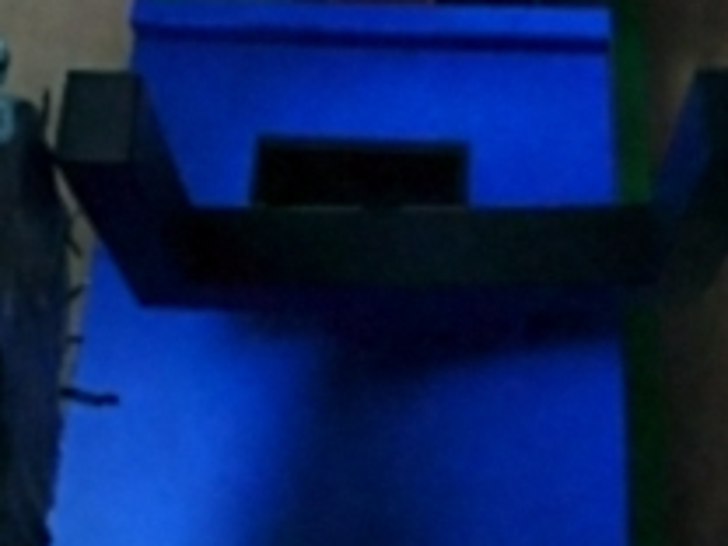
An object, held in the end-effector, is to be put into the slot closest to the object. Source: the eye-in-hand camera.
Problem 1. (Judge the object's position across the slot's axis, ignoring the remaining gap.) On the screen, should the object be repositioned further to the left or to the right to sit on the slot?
It should be repositioned further to the left.
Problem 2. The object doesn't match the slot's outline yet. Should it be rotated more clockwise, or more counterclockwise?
It should be rotated more clockwise.
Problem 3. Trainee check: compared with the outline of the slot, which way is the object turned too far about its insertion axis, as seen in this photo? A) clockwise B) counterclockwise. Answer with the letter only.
B
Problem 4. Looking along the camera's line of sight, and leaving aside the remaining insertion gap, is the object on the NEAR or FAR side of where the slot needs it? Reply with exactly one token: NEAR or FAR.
NEAR
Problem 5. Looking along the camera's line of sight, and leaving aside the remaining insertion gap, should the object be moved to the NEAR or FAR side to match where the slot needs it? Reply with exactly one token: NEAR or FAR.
FAR
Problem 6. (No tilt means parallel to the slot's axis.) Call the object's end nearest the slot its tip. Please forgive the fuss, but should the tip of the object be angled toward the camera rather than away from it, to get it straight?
Yes
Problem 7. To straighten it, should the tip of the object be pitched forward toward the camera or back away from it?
The tip should be pitched forward toward the camera.
